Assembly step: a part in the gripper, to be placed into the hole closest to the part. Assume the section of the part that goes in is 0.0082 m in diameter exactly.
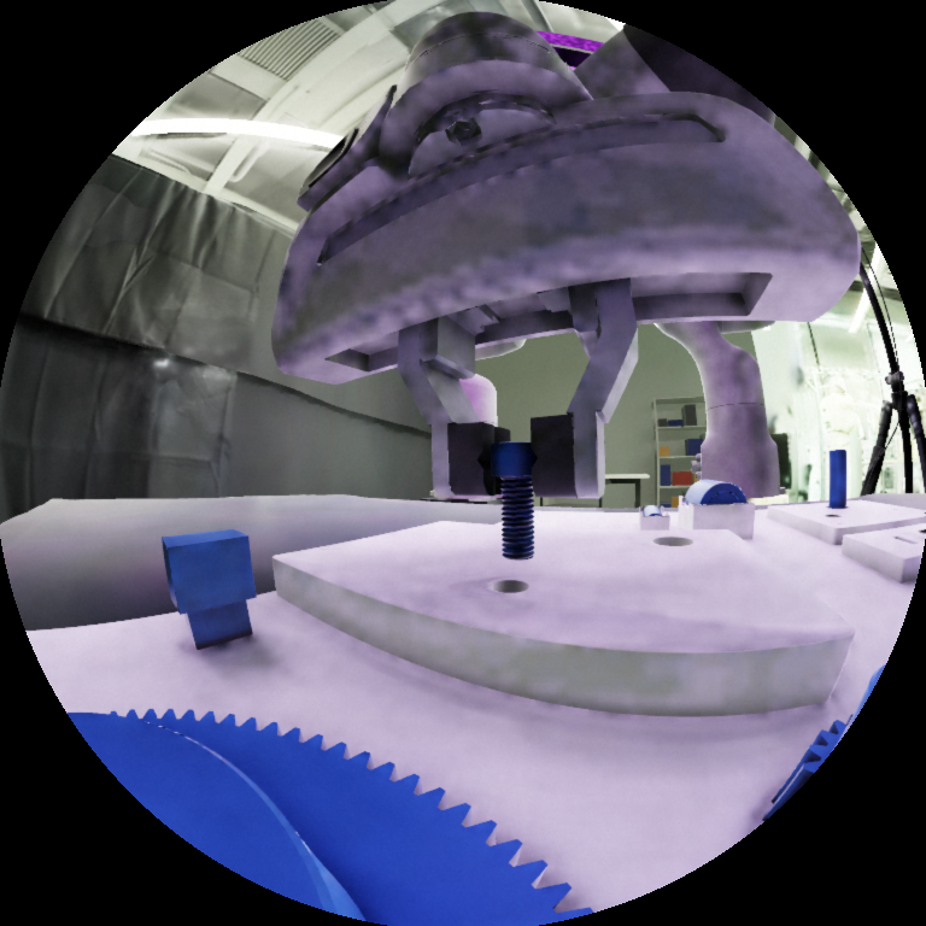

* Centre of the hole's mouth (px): (510, 585)
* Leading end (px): (518, 556)
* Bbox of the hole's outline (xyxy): [491, 579, 528, 592]
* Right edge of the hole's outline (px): (528, 585)
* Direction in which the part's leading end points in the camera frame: [0.01, 1.00, -0.01]
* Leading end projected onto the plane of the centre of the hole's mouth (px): (517, 580)
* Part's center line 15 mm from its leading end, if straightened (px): (518, 496)
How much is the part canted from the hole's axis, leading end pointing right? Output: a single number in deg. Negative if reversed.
-0.1
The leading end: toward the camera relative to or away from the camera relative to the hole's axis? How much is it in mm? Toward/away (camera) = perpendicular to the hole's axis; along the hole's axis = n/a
4 mm away
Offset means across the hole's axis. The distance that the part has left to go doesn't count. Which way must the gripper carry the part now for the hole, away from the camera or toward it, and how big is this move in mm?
Toward the camera, 4 mm.
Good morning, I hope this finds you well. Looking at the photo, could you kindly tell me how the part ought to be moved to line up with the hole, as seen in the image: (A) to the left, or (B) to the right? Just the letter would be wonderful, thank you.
A
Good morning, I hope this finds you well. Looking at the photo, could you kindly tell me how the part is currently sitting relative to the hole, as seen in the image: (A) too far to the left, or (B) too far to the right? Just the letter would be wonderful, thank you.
B
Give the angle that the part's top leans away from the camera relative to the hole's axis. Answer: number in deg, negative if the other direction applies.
-1.0
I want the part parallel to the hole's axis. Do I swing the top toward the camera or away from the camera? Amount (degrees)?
1.0 degrees away
